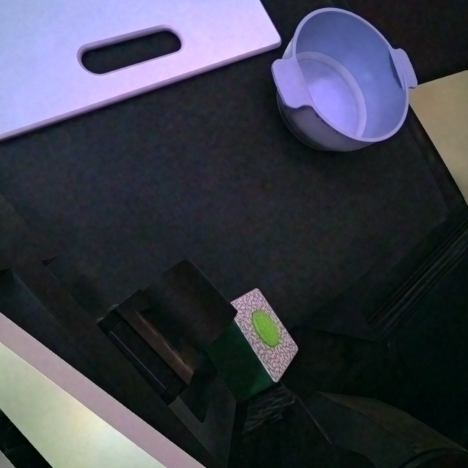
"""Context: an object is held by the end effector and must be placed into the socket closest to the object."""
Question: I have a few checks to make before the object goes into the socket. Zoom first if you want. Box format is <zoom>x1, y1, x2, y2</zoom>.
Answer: <zoom>70, 248, 290, 468</zoom>
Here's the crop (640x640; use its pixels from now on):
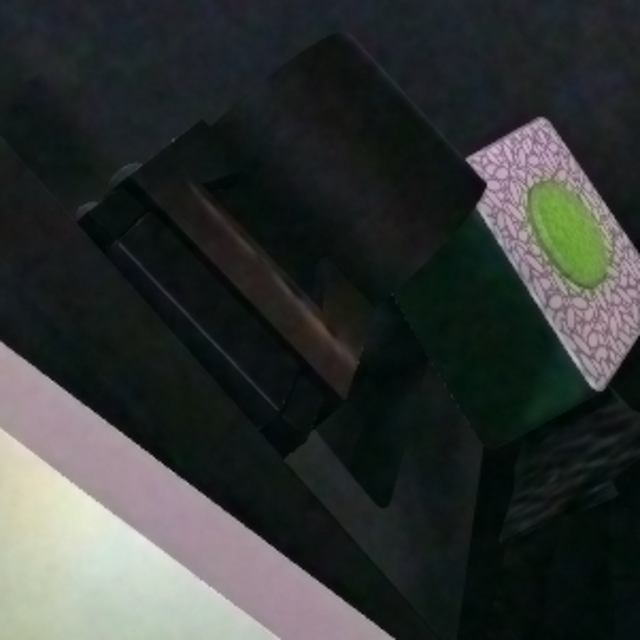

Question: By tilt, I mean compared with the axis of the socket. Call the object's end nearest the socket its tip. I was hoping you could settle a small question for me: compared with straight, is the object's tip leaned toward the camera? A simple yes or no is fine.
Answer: No

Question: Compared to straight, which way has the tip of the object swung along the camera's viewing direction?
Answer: Away from the camera

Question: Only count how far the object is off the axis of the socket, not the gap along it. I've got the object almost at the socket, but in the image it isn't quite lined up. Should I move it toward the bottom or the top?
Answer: top

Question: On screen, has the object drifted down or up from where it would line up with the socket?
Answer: Down

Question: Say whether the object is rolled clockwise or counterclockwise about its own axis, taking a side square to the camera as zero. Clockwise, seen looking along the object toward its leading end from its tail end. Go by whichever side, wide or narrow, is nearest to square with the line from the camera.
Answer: counterclockwise

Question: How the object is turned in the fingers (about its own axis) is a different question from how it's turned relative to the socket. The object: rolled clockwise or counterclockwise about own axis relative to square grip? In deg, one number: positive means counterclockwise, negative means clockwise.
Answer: -16

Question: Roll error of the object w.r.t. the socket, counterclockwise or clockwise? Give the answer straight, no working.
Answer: clockwise

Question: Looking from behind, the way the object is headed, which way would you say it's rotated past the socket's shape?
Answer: Clockwise.

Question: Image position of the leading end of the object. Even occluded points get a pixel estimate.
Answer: (473, 295)

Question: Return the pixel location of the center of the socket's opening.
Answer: (342, 334)

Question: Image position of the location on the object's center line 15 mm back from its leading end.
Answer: (539, 253)

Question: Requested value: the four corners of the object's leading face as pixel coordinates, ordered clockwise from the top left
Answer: (353, 235), (463, 171), (574, 345), (487, 462)

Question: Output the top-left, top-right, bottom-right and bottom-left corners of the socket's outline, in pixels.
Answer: (307, 188), (431, 348), (387, 520), (223, 315)

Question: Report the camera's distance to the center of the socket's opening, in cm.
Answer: 16.9 cm

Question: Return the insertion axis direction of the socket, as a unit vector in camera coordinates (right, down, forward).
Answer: [-0.80, 0.56, 0.21]

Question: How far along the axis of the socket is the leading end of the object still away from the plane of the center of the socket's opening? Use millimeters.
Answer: 25 mm

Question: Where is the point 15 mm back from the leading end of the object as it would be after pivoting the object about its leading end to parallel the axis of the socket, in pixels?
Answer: (546, 252)

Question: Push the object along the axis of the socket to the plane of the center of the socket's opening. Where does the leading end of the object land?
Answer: (358, 364)
